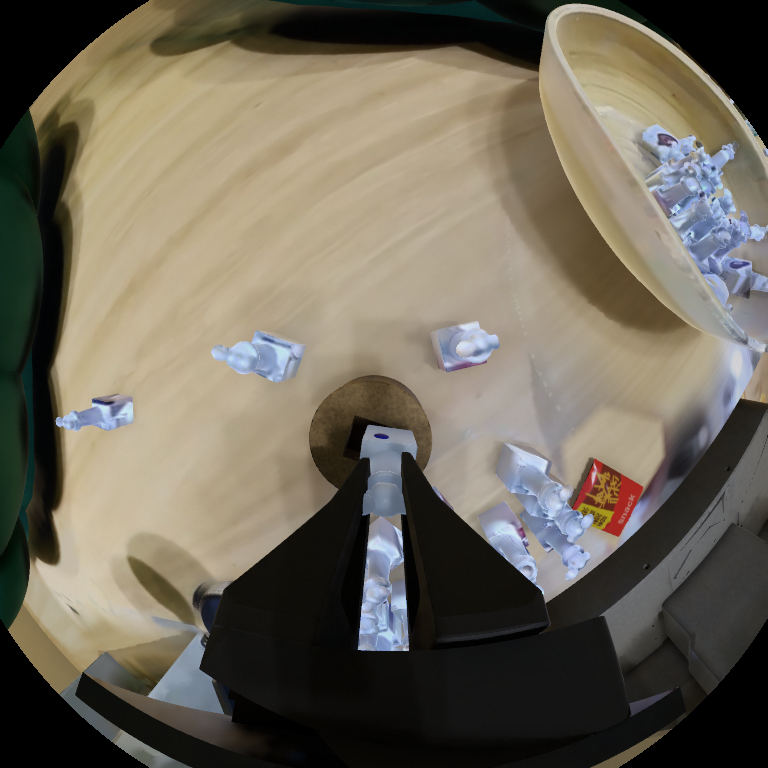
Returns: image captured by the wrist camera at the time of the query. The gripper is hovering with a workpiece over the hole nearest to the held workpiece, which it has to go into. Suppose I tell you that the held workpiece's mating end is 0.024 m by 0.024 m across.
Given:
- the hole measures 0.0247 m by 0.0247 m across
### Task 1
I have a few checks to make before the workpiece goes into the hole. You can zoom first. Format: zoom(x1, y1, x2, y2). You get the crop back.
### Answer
zoom(290, 390, 450, 550)
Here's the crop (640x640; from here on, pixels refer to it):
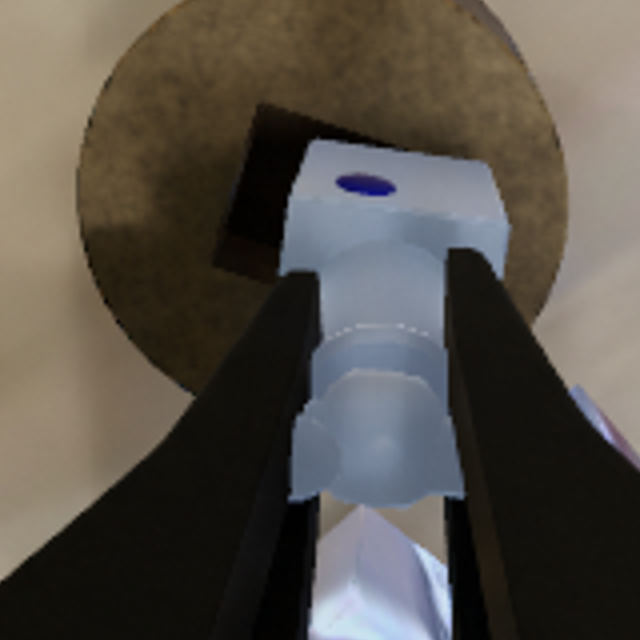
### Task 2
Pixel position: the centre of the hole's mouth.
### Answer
[318, 212]
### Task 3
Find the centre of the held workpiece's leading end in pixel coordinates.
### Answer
[388, 236]
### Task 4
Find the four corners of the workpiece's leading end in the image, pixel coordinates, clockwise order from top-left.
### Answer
[311, 137], [490, 162], [462, 330], [288, 306]
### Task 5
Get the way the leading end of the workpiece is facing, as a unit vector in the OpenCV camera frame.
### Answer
[0.02, -0.05, 1.00]
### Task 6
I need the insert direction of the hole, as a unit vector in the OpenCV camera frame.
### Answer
[0.03, -0.10, 0.99]
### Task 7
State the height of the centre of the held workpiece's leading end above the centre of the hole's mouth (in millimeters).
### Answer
2 mm
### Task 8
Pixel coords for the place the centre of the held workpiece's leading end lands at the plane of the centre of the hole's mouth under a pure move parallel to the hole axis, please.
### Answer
[388, 232]
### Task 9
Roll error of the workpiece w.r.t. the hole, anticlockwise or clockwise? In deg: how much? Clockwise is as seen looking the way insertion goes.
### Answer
anticlockwise, 10°
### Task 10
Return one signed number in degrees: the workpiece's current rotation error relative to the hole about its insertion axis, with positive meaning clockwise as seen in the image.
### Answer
-10
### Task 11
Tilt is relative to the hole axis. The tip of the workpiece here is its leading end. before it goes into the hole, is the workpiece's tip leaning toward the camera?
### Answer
no
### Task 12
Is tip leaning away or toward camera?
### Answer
away
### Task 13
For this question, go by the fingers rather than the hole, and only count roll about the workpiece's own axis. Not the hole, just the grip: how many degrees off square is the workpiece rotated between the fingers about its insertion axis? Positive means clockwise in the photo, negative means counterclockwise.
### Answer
8°
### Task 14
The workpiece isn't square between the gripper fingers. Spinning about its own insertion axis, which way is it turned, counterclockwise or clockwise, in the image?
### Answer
clockwise
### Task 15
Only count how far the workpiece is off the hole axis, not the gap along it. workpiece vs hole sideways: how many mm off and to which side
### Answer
10 mm, right
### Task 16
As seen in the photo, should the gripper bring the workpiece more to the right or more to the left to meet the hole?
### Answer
It should bring it more to the left.
